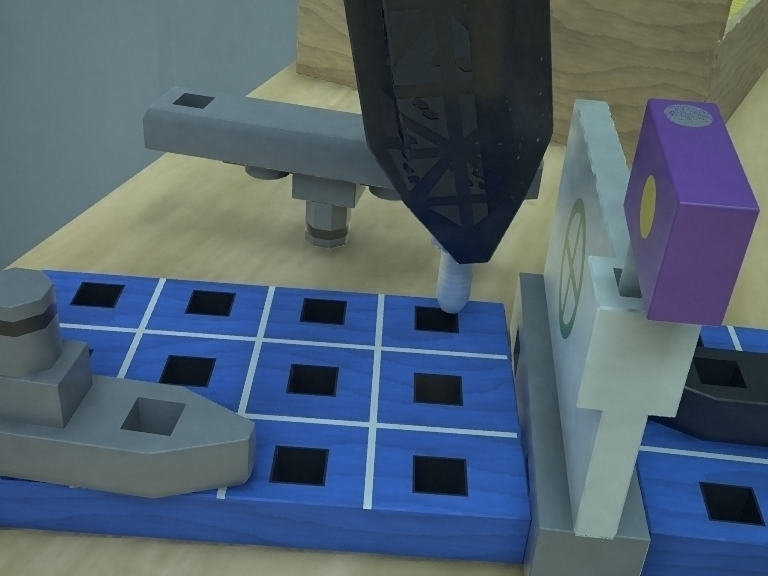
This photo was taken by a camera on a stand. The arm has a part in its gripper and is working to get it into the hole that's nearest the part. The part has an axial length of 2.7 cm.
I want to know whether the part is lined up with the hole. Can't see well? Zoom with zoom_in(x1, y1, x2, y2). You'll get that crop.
zoom_in(380, 220, 520, 360)
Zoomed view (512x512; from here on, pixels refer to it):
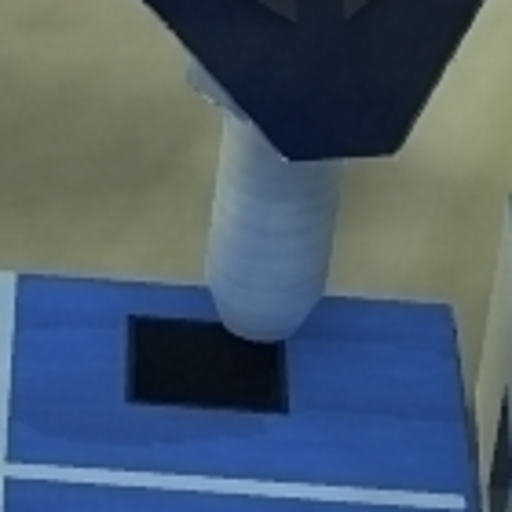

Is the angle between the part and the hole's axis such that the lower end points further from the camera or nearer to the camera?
further

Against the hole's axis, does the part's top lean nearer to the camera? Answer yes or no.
yes

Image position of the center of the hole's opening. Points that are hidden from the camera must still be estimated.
(206, 364)

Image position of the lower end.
(259, 321)

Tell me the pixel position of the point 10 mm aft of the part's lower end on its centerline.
(281, 166)

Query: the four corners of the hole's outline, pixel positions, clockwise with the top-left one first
(133, 318), (278, 329), (282, 411), (132, 400)

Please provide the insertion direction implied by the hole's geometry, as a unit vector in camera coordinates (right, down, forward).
[-0.07, 0.85, 0.53]

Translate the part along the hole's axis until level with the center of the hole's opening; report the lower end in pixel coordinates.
(253, 369)

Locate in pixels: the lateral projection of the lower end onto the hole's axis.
(212, 316)

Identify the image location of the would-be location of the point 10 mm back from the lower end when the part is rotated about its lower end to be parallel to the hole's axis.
(279, 158)

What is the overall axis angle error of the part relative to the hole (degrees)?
4.2°
